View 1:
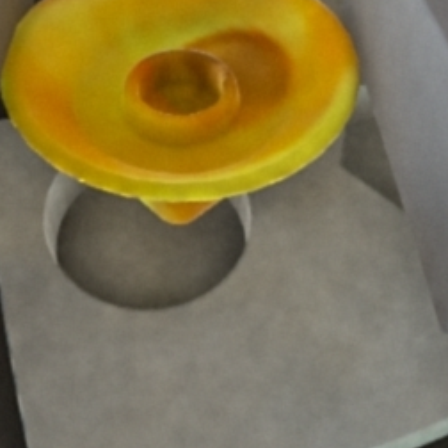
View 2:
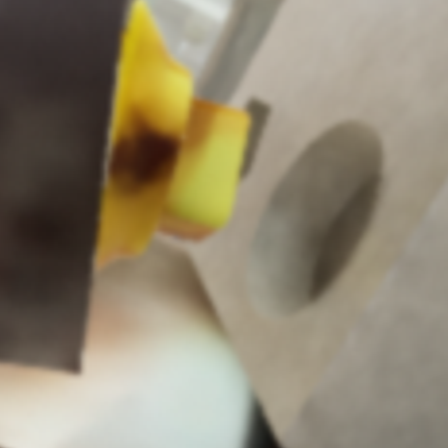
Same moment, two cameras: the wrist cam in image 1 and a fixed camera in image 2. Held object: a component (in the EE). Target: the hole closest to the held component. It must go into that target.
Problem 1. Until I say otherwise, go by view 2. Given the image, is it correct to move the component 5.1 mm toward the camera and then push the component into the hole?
Not yet. Tilt the component's rear end 10.6 degrees up in the image and 4.5 degrees toward the camera, pivoting on its leading end. Then make that move, and slide it straight in.
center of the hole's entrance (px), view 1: (146, 214)
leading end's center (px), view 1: (181, 162)
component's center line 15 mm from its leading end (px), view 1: (179, 69)
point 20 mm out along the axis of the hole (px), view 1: (135, 133)
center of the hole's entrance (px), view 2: (306, 217)
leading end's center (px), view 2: (224, 181)
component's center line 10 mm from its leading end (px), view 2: (148, 160)
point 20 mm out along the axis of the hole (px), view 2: (160, 145)
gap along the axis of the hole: 9.7 mm
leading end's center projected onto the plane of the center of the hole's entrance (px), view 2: (288, 213)
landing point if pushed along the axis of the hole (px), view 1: (182, 198)

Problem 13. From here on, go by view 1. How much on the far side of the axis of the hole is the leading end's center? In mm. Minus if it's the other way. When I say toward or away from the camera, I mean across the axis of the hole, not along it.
1.9

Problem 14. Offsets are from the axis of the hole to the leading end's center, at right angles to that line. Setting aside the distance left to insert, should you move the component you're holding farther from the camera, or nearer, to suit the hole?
Nearer
